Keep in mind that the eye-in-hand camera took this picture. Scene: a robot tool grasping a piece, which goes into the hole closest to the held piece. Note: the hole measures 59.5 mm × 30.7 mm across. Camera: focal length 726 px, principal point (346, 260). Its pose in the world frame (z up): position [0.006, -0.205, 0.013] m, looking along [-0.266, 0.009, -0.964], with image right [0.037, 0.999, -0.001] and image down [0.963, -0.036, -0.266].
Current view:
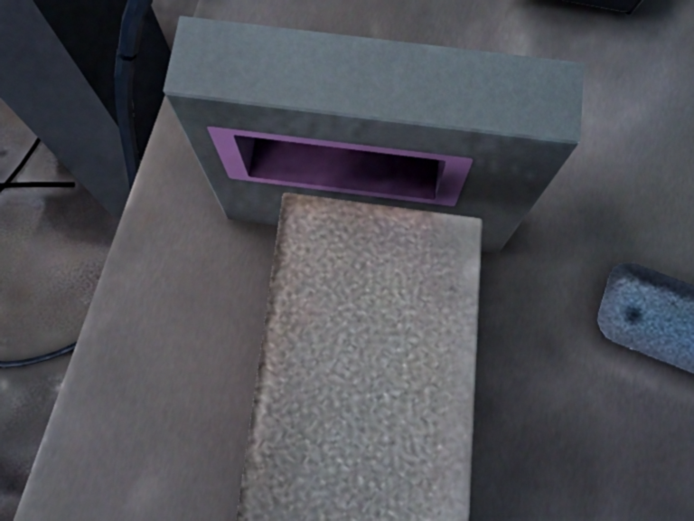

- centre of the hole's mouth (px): (340, 169)
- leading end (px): (380, 222)
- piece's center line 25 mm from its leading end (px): (369, 306)
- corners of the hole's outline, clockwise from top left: (233, 134), (447, 160), (434, 199), (248, 176)
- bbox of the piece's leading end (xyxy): [282, 191, 484, 250]
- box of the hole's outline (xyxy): [233, 134, 447, 199]
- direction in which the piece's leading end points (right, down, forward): [0.13, -0.94, 0.32]
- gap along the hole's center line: 0.0153 m
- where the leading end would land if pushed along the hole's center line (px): (386, 173)
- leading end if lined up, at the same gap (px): (333, 218)
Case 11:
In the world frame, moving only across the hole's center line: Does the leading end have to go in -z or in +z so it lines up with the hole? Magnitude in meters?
-z, 0.0013 m
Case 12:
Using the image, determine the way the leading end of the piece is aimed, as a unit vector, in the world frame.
[-0.98, 0.17, -0.06]
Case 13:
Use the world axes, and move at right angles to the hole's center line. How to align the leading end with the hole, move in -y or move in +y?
-y
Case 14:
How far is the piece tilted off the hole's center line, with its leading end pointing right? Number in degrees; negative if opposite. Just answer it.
0.3
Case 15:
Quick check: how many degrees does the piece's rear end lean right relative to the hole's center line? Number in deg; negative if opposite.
-0.3
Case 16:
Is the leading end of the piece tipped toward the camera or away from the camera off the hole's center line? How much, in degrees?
away, 3.6°
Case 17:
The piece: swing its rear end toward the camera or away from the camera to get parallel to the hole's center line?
away
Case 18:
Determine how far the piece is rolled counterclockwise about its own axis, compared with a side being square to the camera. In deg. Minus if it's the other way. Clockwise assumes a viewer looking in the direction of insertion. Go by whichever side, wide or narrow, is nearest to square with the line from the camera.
-0.8
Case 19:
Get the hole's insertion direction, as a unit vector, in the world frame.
[-0.99, 0.17, 0.00]
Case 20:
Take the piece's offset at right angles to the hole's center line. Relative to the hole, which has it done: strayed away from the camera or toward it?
toward
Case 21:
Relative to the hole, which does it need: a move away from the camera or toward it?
away
